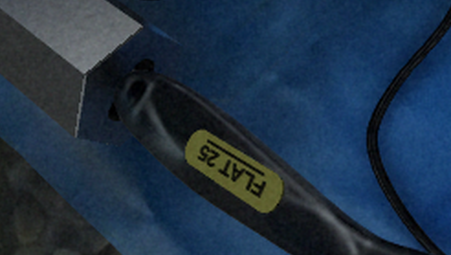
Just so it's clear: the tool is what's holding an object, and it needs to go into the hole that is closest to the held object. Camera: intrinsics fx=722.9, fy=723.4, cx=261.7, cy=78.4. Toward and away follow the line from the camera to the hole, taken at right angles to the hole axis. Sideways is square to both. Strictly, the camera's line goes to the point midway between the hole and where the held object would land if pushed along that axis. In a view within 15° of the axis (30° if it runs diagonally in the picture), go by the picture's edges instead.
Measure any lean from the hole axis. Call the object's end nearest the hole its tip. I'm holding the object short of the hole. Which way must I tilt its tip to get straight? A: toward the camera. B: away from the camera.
A

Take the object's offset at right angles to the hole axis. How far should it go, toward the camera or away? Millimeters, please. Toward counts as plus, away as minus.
-6.9 mm

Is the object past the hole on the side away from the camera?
No

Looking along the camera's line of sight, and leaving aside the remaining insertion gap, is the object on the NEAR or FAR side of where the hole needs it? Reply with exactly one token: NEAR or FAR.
NEAR
